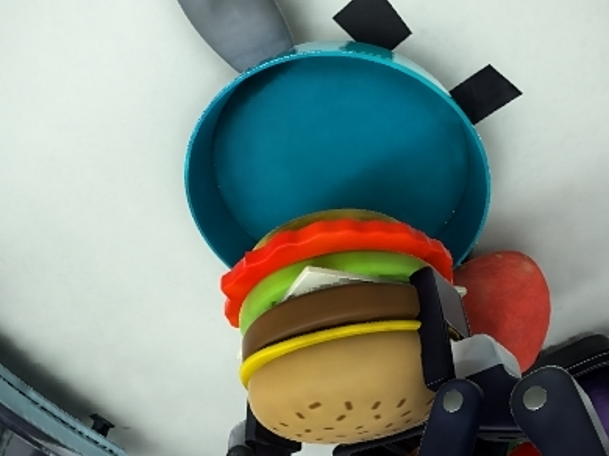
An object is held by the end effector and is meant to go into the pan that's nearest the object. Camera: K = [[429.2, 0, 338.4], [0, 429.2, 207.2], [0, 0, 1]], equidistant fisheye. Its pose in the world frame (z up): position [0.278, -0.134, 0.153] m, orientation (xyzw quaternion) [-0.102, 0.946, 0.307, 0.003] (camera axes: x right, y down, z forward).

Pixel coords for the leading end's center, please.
[333, 259]

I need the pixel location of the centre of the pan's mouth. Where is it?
[333, 206]

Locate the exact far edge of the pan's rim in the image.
[321, 306]

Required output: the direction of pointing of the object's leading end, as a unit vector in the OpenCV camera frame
[-0.15, -0.75, 0.65]

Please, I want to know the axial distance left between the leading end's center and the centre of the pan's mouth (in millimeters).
11.3

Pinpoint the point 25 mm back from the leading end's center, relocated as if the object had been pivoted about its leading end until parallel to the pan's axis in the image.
[327, 311]

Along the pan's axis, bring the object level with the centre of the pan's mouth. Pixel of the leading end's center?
[335, 239]

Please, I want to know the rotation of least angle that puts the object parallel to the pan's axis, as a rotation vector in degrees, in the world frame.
[11, 15, 0]

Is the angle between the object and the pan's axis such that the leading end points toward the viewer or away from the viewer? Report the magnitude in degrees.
12° toward

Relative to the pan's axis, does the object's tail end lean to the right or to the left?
Right

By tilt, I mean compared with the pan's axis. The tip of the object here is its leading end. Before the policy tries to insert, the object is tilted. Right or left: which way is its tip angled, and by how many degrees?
Left, 14 degrees

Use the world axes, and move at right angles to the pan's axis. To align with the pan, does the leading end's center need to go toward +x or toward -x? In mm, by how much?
3.6 mm +x

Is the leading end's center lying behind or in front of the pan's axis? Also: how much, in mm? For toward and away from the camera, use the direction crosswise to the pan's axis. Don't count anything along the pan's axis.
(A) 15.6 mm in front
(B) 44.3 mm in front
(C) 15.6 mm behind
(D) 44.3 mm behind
C

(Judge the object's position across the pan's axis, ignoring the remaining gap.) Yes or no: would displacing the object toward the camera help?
Yes

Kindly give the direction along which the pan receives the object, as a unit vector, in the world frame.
[0.00, 0.00, -1.00]

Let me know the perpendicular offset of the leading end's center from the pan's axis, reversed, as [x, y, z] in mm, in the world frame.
[3.6, -15.3, 0.0]

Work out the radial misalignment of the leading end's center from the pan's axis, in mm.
15.8
